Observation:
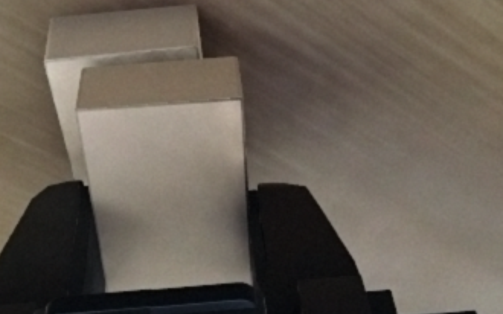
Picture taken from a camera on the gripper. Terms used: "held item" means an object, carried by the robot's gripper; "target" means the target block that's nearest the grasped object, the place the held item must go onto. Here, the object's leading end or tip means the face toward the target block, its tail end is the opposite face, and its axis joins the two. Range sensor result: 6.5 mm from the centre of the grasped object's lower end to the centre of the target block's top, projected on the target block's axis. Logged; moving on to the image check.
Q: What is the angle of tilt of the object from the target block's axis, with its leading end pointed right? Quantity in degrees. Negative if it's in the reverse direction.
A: 0

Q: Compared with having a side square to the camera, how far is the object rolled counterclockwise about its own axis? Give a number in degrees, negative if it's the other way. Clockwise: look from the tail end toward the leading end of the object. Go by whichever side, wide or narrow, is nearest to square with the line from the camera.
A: 5

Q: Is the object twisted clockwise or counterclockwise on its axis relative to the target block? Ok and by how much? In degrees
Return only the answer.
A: 1° clockwise

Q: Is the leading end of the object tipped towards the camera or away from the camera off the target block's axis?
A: Away

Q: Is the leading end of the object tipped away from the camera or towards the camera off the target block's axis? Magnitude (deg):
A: 8° away

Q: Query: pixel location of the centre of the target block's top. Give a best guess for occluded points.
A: (142, 165)

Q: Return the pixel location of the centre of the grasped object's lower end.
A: (173, 186)

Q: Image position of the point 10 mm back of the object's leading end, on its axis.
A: (174, 217)

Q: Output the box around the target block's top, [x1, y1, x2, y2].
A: [41, 45, 223, 262]

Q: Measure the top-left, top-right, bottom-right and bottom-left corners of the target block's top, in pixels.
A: (41, 59), (200, 45), (223, 250), (95, 262)

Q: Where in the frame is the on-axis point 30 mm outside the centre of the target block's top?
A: (140, 277)

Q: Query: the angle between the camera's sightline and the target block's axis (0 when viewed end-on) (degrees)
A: 44

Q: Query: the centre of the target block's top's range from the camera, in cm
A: 19.2 cm

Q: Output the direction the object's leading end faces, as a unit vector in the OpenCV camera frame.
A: [-0.07, -0.55, 0.83]

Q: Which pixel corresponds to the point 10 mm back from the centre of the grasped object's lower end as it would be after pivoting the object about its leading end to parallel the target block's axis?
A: (174, 222)

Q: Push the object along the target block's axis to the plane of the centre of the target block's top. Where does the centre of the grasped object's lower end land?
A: (173, 164)
